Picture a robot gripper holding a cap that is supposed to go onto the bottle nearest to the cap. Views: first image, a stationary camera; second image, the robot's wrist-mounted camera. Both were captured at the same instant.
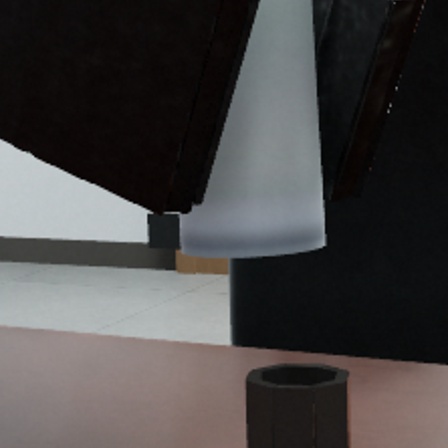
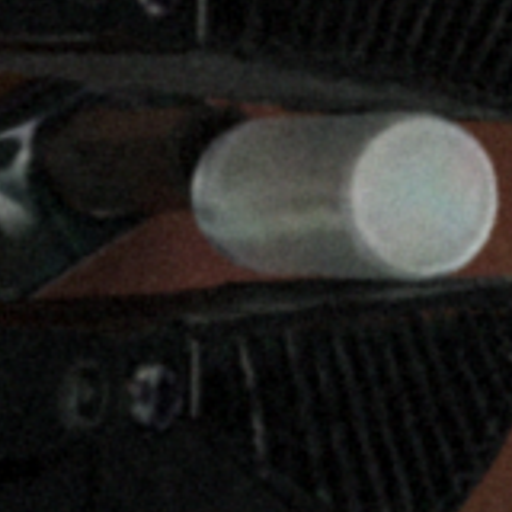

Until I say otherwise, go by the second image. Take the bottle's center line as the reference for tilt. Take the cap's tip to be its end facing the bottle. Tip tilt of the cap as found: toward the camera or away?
As found, the tip is tilted 3° away from the camera.
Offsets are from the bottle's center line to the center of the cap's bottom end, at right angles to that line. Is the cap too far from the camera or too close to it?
Too close to the camera, by 2.2 mm.
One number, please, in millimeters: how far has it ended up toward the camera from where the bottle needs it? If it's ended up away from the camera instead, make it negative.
+2.2 mm
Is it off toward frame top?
No
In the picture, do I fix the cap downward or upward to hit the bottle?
Fix it upward in the picture.
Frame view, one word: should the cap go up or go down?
up
